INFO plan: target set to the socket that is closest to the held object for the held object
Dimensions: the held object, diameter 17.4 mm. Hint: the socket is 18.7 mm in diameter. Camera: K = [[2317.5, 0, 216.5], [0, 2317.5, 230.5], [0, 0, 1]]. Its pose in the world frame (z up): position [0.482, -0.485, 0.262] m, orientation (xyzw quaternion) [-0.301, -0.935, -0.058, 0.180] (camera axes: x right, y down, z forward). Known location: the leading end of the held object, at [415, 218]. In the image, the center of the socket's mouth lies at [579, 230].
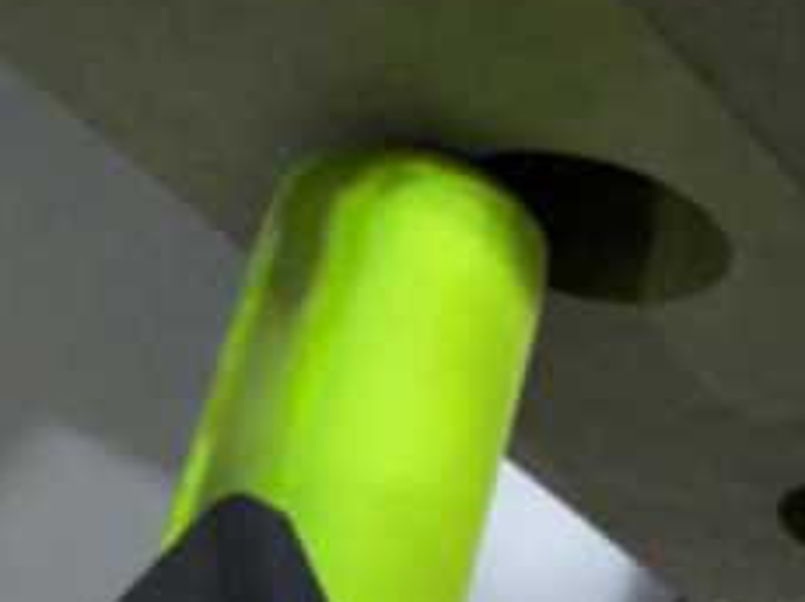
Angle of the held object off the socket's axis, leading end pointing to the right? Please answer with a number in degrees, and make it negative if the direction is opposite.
0
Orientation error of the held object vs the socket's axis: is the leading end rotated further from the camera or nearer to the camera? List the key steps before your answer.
If it were straight, the held object would be seen about 64° from end-on
It's seen about 58° from end-on
Its back end leans 64 - 58 = 6° nearer to the camera, so its leading end points further from the camera
Answer: Further
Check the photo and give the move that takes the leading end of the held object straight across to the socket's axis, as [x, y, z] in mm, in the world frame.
[-5.3, 7.1, 4.4]
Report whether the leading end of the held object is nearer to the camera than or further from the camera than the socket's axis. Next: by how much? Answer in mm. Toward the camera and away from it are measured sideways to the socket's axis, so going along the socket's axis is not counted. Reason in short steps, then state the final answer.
Leading end at [415, 218], socket at [579, 230]
Gap along the axis ≈ 2.2 mm
Pushed straight in, it lands at [423, 187]
Its miss has a component of 1.7 px nearer to the camera
Scale that way ≈ 7.42 px/mm
Offset = 1.7 / 7.42 = 0.2 mm
Answer: 0.2 mm nearer
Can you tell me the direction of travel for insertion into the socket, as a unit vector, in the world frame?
[-0.84, -0.46, -0.28]
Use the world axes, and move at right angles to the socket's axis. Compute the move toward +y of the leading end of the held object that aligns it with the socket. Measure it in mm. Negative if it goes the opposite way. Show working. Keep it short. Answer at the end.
Move to the right ≈ 9.9 mm, along [-0.54, 0.70, 0.46]
Move further from the camera ≈ 0.2 mm, along [-0.01, 0.54, -0.84]
y: 9.9 × 0.7 + 0.2 × 0.54 = 7.0 mm
Answer: 7.0
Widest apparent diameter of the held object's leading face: 277 px
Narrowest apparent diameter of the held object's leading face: 146 px
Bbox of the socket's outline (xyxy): [432, 150, 732, 303]
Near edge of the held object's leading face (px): [430, 142]
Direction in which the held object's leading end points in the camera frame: [0.28, -0.82, 0.50]
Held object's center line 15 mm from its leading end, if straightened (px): [351, 438]
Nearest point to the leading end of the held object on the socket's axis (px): [571, 262]
